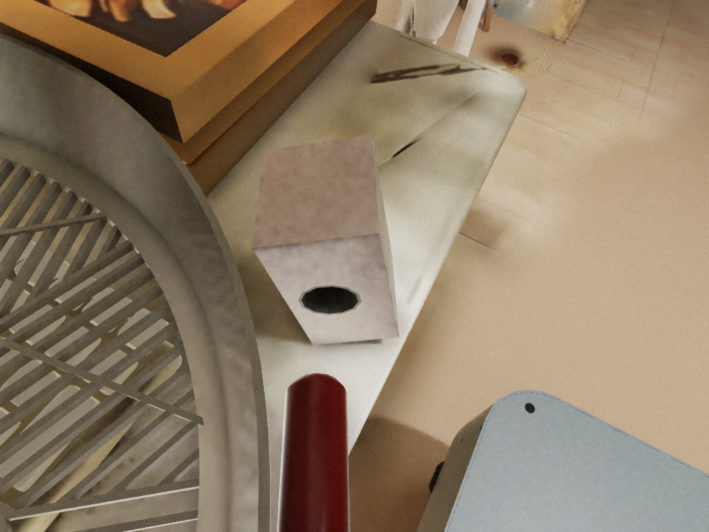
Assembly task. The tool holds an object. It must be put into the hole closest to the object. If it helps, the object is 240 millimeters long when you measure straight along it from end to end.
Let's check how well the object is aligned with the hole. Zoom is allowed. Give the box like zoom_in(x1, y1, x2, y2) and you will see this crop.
zoom_in(170, 152, 550, 532)
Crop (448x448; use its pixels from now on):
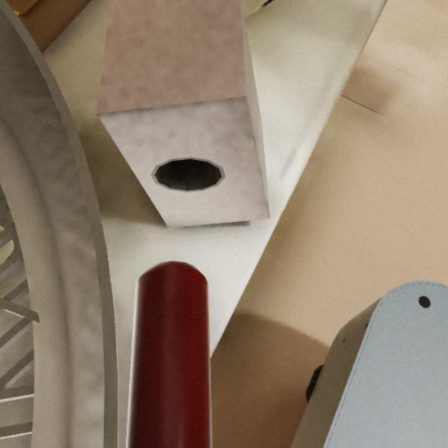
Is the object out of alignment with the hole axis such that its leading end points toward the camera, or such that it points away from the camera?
Away
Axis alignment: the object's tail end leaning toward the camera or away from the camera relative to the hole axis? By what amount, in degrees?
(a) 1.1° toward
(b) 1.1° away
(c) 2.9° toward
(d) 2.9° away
c
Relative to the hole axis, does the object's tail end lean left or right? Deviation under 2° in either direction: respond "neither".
neither
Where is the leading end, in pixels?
(172, 269)
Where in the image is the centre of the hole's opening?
(188, 175)
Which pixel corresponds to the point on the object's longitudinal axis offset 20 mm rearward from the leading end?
(171, 340)
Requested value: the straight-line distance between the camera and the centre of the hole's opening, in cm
16.8 cm
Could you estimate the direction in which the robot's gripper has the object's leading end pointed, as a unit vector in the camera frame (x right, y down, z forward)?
[-0.03, -0.81, 0.58]
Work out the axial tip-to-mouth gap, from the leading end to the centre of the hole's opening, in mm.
31 mm
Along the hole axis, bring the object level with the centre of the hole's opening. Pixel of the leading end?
(174, 177)
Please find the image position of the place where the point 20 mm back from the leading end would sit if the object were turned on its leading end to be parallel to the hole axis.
(170, 341)
